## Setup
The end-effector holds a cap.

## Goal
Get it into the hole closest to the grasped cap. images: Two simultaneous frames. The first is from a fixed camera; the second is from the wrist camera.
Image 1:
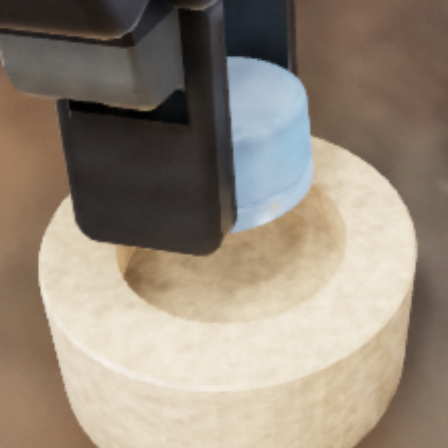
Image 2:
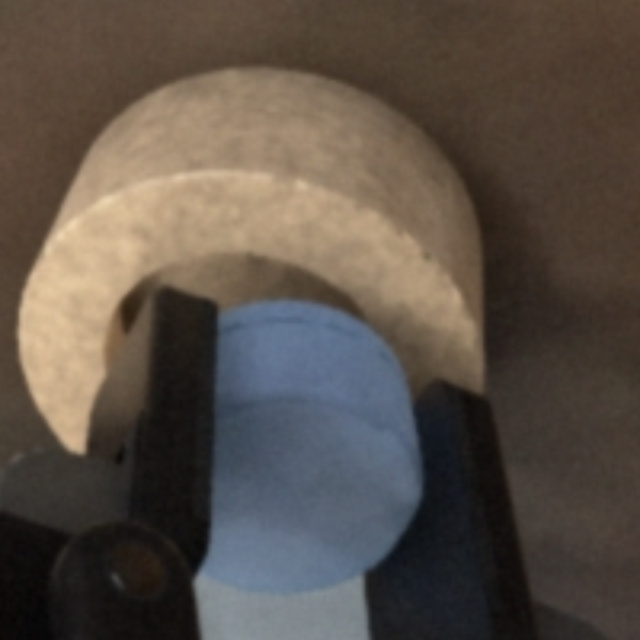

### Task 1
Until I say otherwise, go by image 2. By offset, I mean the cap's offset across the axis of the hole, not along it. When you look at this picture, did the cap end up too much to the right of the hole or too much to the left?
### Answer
right
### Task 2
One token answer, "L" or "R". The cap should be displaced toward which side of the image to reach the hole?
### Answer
L
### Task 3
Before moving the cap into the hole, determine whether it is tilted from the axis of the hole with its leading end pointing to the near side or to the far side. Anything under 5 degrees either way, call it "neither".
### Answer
neither
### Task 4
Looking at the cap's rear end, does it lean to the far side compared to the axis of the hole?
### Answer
No
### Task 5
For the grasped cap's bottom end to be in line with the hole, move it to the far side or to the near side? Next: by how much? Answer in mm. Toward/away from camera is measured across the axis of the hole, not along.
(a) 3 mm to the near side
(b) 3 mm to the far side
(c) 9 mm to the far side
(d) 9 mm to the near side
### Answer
b
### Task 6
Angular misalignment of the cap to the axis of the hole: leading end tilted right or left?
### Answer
Left
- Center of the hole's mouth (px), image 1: [233, 235]
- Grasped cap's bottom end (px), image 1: [216, 182]
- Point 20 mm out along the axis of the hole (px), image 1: [227, 137]
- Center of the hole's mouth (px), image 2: [245, 371]
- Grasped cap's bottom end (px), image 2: [278, 404]
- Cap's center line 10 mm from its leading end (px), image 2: [283, 462]
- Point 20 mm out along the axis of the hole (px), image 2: [219, 490]
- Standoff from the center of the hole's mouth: 7 mm
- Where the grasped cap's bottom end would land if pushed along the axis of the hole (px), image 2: [285, 364]
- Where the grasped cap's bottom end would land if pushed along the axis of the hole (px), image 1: [218, 215]
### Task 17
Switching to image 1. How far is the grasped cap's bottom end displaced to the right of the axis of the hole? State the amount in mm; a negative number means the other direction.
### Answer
-2
